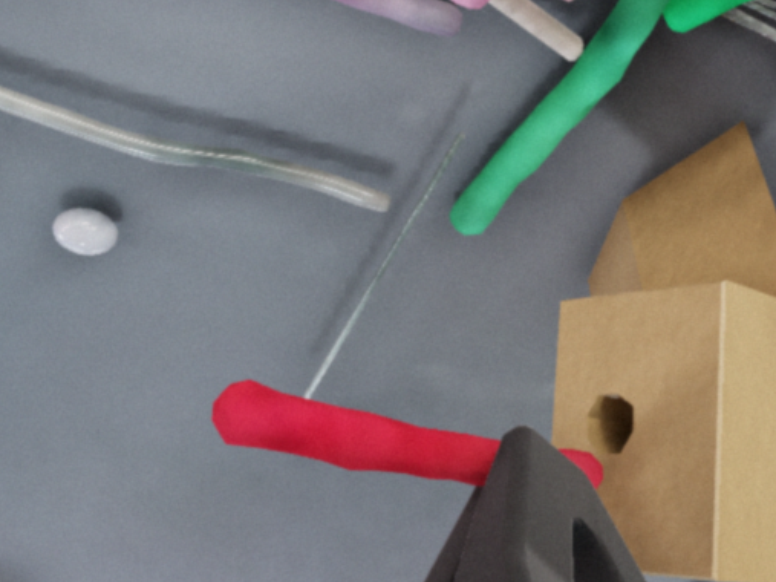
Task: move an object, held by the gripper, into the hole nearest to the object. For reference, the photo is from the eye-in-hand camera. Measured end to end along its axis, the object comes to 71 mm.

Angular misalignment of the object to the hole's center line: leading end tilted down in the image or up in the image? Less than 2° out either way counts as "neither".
neither
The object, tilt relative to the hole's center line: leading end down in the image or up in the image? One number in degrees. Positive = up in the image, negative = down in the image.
-1.2
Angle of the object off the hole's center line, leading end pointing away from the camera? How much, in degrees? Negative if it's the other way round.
10.4
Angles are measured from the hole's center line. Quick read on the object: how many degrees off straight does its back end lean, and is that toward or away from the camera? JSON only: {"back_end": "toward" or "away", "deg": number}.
{"back_end": "toward", "deg": 10.4}
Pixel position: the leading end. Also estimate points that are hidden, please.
(592, 473)
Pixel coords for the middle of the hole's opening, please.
(609, 423)
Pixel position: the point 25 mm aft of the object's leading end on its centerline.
(493, 456)
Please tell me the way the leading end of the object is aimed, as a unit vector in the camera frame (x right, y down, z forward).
[0.57, 0.23, 0.79]
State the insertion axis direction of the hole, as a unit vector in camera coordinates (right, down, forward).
[0.71, 0.21, 0.67]
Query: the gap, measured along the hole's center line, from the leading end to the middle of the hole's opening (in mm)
1.9
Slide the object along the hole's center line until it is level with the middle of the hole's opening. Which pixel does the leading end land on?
(600, 474)
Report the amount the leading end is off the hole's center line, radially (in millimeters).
7.6
